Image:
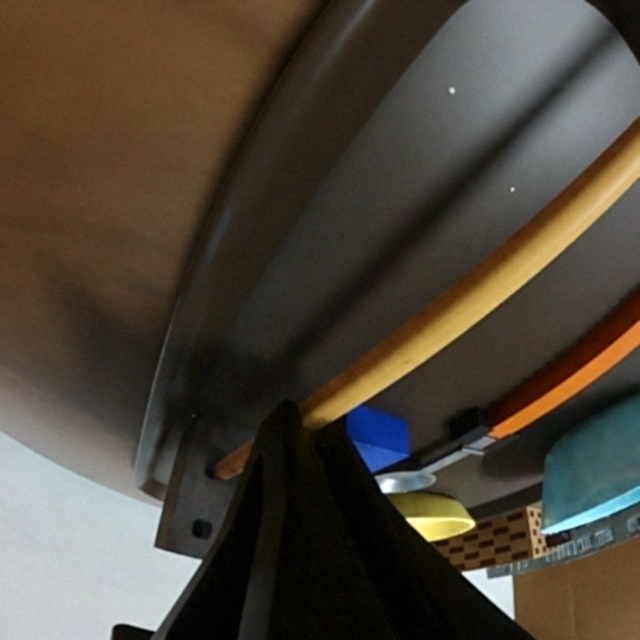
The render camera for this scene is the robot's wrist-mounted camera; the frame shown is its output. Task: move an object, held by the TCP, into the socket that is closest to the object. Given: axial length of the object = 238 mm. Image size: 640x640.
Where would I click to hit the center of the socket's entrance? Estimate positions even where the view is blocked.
(214, 470)
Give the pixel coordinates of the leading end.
(222, 471)
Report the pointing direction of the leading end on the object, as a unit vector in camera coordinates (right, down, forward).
[-0.56, 0.57, 0.60]
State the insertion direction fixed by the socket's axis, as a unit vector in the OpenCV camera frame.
[-0.56, 0.56, 0.61]
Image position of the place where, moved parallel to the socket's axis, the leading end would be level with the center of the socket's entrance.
(221, 471)
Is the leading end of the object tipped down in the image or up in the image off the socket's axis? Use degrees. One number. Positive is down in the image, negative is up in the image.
1
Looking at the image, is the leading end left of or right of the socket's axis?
Right
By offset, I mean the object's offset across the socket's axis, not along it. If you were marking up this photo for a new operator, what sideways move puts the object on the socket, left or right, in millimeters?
Left, 3.4 mm
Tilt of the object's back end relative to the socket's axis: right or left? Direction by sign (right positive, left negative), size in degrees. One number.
0
